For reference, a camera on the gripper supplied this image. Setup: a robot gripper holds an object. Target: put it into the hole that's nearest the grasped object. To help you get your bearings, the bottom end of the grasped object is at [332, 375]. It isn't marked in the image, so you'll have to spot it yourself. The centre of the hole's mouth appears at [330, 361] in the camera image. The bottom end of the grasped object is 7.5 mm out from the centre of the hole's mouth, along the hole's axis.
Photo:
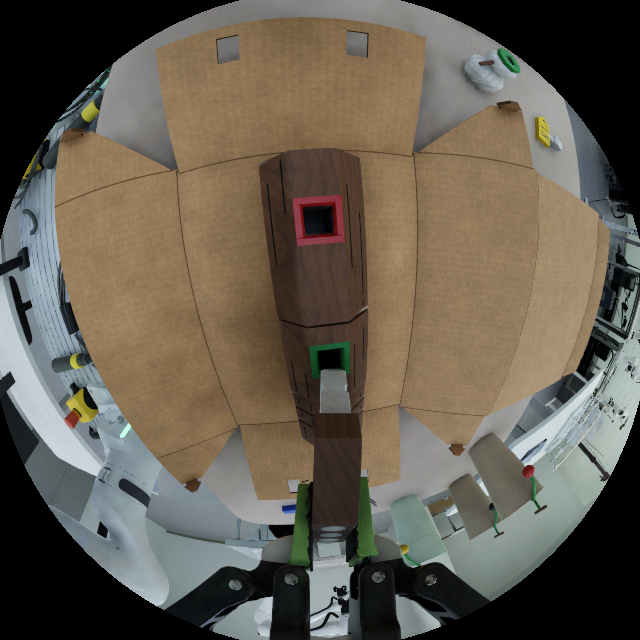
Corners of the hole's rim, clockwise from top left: [316, 351], [343, 347], [343, 369], [318, 373]
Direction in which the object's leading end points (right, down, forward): [0.01, -0.41, 0.91]
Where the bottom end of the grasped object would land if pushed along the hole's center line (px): [329, 367]
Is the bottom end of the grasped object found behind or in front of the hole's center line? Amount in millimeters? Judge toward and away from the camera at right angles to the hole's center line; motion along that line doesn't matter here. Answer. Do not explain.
4 mm behind
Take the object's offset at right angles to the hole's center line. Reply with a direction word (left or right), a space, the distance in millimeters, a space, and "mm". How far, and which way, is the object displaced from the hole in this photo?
left 1 mm
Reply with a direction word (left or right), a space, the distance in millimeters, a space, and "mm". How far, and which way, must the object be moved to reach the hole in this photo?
right 1 mm
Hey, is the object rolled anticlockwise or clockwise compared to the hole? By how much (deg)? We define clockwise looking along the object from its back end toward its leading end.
6° clockwise
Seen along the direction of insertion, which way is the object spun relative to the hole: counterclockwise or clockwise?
It's spun clockwise.
